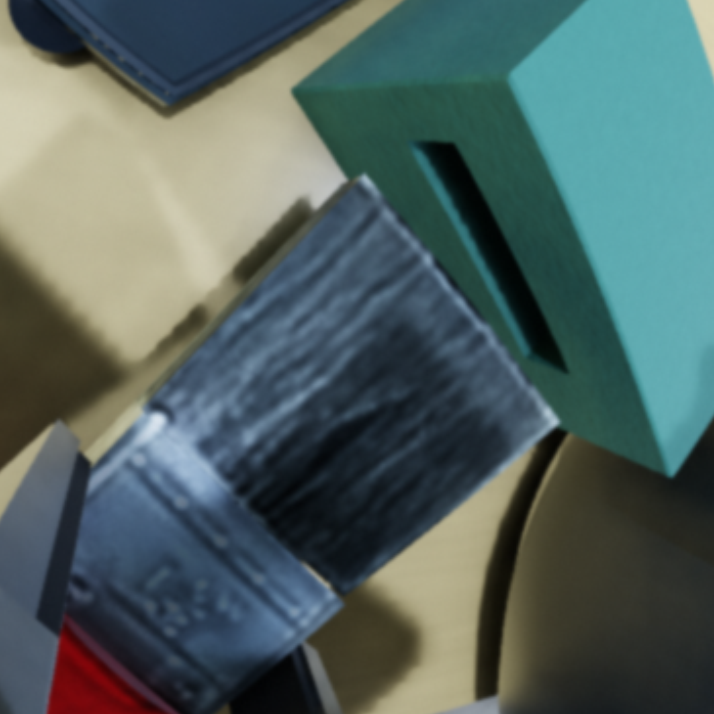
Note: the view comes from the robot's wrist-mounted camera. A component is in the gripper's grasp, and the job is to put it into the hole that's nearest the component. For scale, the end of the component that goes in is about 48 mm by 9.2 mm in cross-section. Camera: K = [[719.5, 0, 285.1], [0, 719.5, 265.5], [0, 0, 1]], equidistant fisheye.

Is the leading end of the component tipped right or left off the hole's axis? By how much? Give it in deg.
right, 1°
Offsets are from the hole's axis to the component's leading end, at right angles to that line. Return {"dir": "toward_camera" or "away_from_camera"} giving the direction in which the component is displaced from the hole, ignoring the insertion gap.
{"dir": "toward_camera"}
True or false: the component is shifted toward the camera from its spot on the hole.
True
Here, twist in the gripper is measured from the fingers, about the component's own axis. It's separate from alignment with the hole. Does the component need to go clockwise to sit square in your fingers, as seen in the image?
Yes
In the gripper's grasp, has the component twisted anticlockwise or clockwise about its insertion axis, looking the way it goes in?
Anticlockwise
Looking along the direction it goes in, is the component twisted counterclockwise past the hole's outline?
Yes.
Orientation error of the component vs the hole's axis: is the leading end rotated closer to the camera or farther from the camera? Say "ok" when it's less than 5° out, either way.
ok
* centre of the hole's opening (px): (496, 266)
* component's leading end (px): (458, 304)
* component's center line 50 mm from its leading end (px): (204, 552)
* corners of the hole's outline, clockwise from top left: (405, 140), (455, 142), (571, 375), (525, 358)
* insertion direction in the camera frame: [0.71, -0.66, 0.25]
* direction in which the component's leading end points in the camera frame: [0.72, -0.66, 0.23]
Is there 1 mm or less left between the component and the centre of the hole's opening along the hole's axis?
no
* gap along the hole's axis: 13.7 mm
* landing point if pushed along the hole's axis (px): (513, 243)
